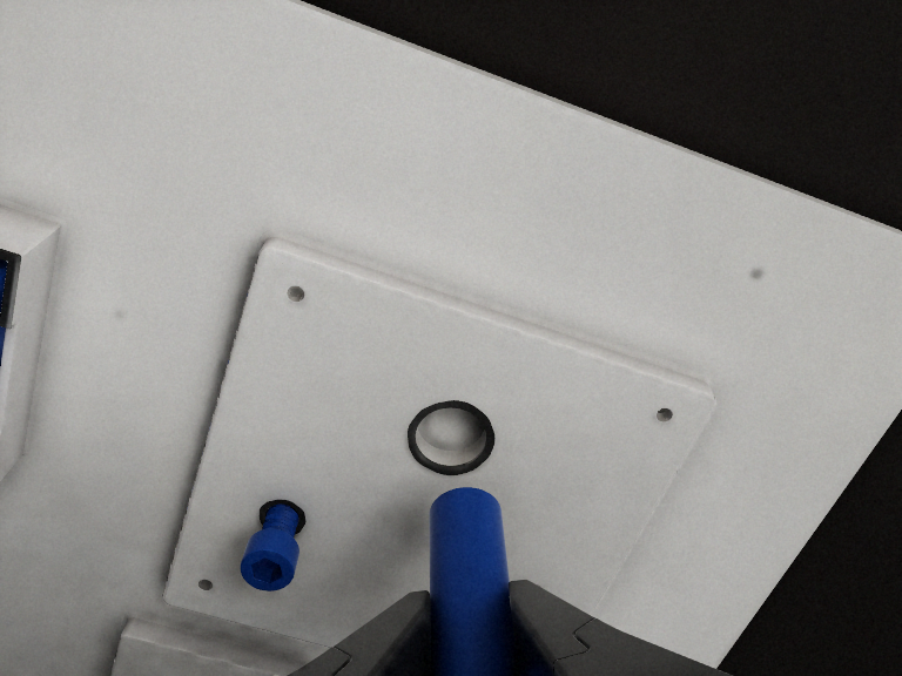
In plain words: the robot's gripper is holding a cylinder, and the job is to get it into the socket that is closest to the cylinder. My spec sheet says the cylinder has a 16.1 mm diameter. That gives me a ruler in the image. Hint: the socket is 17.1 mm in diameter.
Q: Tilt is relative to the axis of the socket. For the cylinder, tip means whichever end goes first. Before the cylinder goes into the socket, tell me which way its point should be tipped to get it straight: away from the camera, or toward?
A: Away
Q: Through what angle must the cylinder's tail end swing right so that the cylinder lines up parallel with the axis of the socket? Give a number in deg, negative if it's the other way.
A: -2
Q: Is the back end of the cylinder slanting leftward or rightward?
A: It slants rightward.
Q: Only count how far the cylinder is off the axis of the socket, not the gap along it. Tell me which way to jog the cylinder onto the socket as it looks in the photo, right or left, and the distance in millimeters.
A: Left, 3.3 millimeters
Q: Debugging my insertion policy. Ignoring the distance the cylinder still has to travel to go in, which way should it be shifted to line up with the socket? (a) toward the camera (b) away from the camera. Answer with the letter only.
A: a
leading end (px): (465, 513)
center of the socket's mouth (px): (450, 438)
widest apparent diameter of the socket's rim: 71 px
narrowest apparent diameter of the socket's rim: 59 px
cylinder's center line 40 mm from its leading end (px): (474, 667)
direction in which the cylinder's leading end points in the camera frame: [-0.03, -0.53, 0.85]
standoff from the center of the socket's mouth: 19.9 mm
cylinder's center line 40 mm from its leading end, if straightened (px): (467, 653)
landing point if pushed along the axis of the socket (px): (464, 461)
